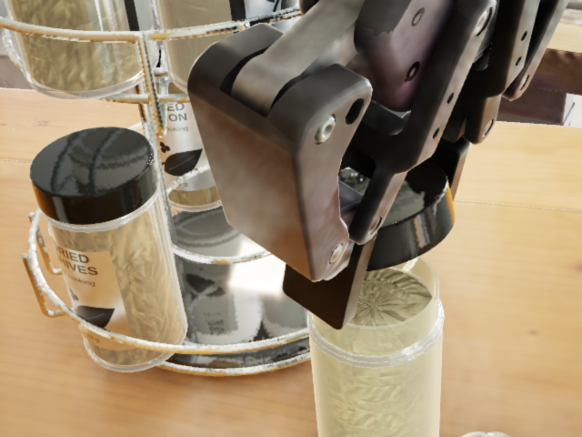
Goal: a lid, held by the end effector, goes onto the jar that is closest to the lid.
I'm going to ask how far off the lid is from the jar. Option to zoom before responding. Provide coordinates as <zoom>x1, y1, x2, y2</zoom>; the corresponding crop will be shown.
<zoom>240, 140, 480, 380</zoom>
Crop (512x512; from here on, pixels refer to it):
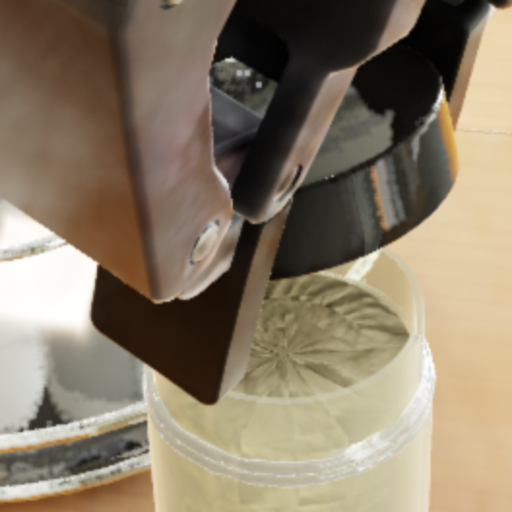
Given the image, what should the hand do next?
Swing the lid's tail end 12° to the right and 9° toward the viewer, pivoting on its bottom. Move the lid 2.1 mm to the left. Then slide it straight on.
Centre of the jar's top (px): (285, 306)
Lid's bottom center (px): (296, 190)
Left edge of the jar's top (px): (146, 308)
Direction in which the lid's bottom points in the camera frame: [0.27, 0.85, 0.45]
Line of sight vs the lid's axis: 61°
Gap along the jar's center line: 21.9 mm
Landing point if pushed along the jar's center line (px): (299, 309)
